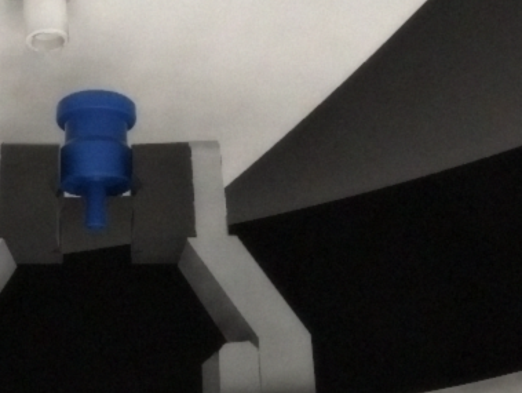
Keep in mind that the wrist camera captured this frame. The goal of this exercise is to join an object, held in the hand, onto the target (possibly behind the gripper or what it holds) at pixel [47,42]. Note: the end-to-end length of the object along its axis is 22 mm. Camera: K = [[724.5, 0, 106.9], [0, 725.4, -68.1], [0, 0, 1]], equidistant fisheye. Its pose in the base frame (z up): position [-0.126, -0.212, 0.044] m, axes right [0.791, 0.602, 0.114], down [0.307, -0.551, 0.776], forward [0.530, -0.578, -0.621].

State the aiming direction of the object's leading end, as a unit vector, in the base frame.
[0.09, 0.07, -0.99]

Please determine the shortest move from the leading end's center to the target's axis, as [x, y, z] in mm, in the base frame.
[-6.2, -4.5, 0.0]

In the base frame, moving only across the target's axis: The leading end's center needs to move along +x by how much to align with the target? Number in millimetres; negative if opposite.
-6.2

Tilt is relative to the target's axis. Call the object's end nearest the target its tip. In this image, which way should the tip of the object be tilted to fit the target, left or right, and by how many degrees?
Left, 6 degrees

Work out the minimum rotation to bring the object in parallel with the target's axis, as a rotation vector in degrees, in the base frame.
[-4, 5, 0]
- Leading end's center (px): (96, 106)
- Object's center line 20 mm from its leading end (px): (95, 213)
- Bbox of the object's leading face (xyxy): [56, 88, 135, 121]
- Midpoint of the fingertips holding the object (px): (96, 148)
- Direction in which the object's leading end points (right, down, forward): [0.00, -0.78, 0.62]
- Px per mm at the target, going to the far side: 2.7
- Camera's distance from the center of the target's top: 13.7 cm
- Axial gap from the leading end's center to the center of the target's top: 14.1 mm
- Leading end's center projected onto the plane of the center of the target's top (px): (88, 38)
